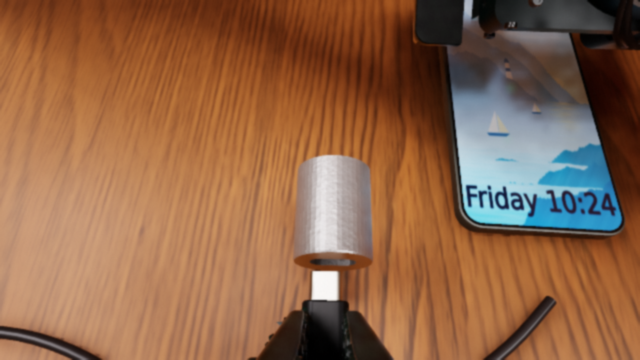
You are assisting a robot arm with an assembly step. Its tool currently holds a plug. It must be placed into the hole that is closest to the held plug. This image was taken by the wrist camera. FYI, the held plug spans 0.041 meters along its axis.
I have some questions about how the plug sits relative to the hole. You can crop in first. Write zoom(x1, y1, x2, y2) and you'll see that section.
zoom(250, 200, 410, 360)
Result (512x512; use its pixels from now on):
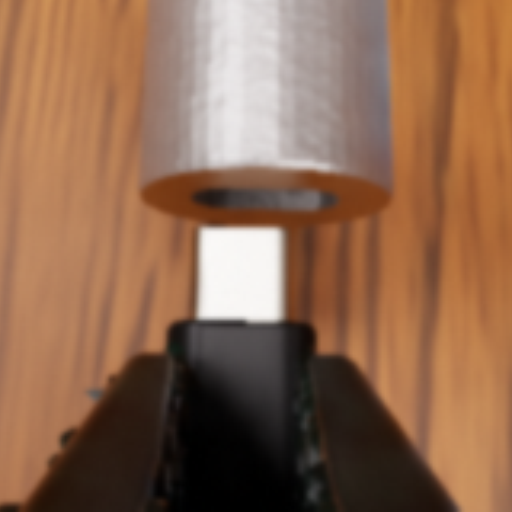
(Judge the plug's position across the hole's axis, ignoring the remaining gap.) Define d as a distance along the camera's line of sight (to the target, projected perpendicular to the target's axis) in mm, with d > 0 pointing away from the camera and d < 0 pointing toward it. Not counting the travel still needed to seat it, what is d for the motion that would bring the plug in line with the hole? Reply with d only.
3
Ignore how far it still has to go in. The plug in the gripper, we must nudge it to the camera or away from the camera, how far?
Away from the camera, 3 mm.
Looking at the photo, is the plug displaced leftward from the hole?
Yes
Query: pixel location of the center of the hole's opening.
(265, 199)
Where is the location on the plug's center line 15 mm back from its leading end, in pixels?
(240, 425)
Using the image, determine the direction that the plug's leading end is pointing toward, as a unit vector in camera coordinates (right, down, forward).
[0.02, -0.92, 0.40]
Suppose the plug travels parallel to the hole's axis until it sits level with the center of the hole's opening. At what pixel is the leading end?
(243, 189)
